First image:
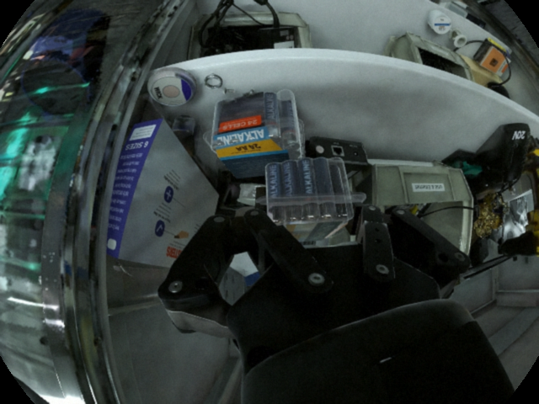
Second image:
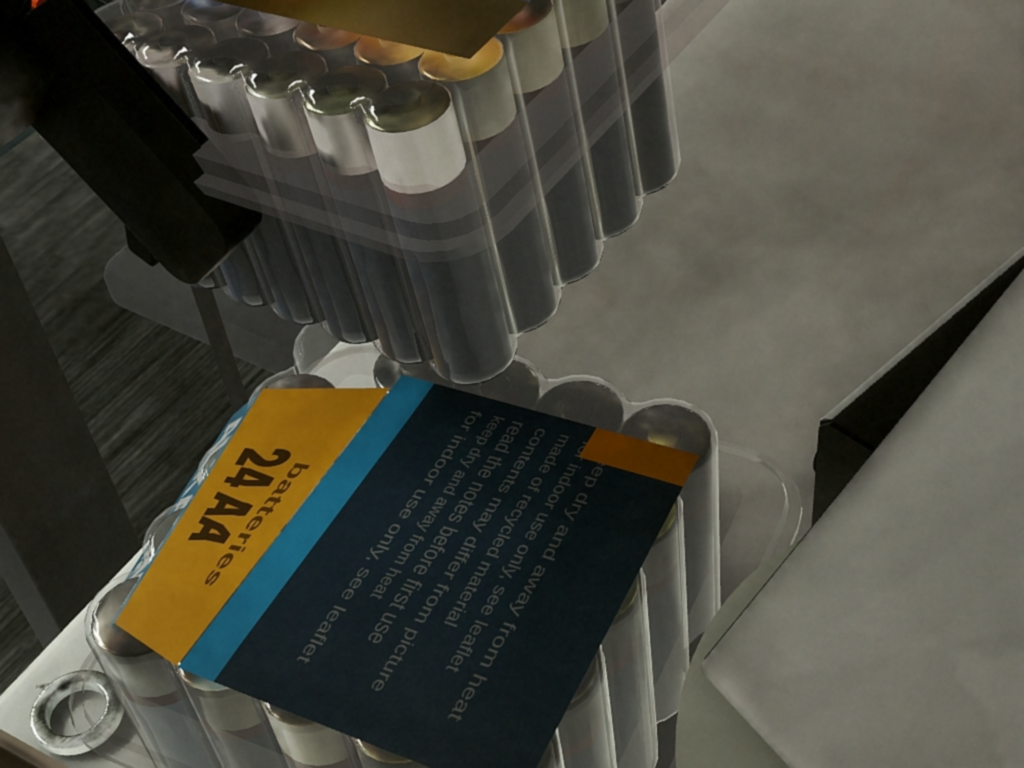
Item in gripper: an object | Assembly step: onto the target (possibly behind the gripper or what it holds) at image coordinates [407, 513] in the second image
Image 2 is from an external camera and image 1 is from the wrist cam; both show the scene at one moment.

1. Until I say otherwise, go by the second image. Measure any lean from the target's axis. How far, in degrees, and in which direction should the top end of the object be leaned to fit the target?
4.2° to the right
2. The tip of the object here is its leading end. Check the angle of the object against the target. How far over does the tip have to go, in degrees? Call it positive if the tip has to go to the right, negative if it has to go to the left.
-4.2°
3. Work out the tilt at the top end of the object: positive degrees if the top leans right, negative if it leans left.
-4.2°
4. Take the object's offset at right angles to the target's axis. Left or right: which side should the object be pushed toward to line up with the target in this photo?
left
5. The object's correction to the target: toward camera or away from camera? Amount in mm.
Toward camera, 34 mm.
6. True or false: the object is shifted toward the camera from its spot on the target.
False
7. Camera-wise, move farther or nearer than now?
Nearer
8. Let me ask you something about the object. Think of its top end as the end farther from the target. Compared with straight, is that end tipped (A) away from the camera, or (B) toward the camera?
A
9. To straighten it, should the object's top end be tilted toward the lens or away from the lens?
Toward the lens, 3.1 degrees.
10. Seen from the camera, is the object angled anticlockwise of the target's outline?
No
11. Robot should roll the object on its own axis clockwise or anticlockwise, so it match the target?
anticlockwise
